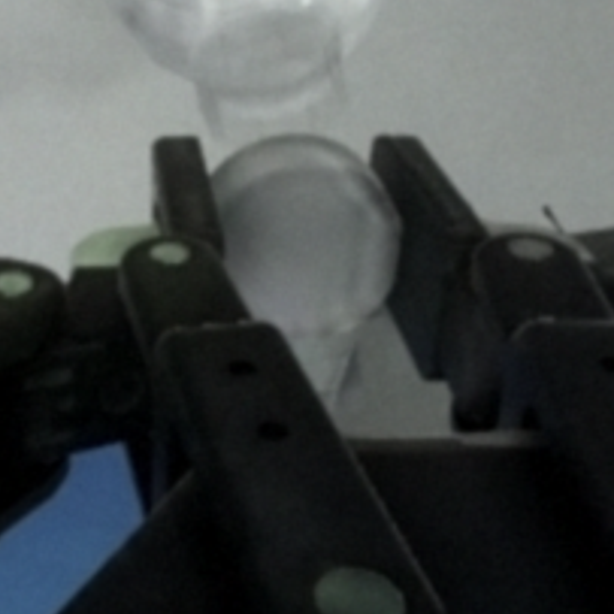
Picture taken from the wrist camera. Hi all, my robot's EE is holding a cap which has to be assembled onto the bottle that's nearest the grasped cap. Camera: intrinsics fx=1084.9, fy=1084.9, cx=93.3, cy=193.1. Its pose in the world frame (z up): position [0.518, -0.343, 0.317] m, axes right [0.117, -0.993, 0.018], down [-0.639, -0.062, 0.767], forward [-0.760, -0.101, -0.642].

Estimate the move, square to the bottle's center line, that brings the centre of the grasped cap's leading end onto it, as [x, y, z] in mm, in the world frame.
[4.6, 0.6, 0.0]
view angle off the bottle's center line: 46.4°
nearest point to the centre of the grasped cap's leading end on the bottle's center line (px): [290, 201]
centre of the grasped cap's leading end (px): [287, 220]
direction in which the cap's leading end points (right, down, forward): [-0.01, -0.42, 0.91]

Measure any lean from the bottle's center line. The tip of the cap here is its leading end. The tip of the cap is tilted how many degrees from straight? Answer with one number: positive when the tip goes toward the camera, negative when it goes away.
-24.3°

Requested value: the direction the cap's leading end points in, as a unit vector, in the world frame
[-0.42, -0.05, -0.91]

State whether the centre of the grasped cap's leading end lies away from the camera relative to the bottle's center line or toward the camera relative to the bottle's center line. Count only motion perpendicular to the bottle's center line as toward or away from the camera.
away

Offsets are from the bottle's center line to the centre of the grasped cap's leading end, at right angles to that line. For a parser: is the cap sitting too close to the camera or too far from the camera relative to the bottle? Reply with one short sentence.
It is too far from the camera.
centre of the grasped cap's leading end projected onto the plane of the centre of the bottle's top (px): [270, 124]

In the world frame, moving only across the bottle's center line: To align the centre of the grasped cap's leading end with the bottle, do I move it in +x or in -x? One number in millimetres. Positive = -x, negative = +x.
-5

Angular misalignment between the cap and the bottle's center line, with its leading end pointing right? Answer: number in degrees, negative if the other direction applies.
-5.7

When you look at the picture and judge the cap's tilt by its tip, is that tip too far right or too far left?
The tip is too far left.
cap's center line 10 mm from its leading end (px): [299, 251]
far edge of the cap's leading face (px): [305, 301]
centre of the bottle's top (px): [274, 105]
